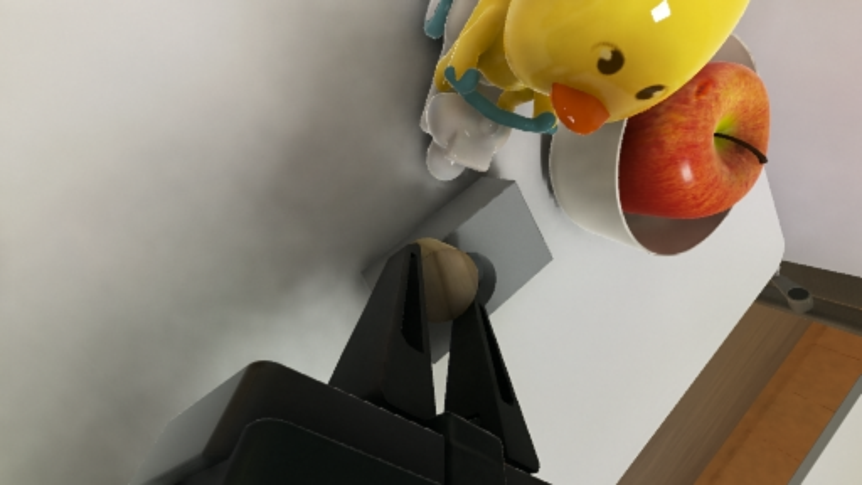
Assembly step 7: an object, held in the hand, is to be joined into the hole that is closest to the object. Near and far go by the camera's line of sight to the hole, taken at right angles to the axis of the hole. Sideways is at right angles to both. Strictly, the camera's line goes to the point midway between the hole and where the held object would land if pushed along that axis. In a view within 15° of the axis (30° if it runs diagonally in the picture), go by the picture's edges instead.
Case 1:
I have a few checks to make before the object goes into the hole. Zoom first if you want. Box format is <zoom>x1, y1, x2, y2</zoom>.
<zoom>310, 180, 570, 440</zoom>
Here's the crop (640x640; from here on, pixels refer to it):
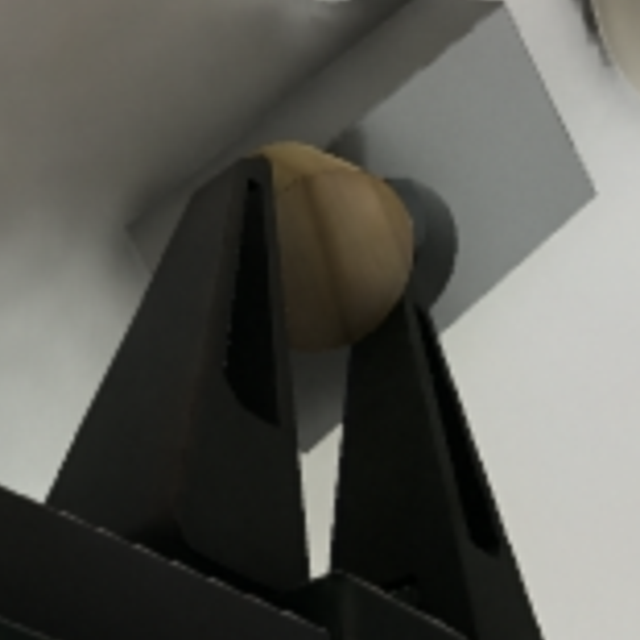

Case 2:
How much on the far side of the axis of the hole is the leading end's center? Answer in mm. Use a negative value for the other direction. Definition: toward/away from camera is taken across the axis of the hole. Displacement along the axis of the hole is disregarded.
-24

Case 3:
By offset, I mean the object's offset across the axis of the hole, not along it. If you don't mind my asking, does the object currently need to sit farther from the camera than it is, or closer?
farther

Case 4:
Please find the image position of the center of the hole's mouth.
(385, 259)

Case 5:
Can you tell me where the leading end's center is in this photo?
(281, 224)

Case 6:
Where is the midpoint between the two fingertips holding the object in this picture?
(319, 224)

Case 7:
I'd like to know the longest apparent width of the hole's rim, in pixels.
170

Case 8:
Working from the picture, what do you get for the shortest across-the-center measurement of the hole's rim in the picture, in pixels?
139

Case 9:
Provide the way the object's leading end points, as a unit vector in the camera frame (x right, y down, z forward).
[-0.40, -0.20, 0.89]

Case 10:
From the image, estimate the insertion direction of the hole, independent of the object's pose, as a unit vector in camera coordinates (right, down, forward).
[-0.38, -0.24, 0.90]

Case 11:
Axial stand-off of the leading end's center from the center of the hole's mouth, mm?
1 mm

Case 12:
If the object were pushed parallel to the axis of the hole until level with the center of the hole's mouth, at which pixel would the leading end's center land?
(279, 222)

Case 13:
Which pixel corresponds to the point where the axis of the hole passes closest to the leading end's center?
(388, 261)
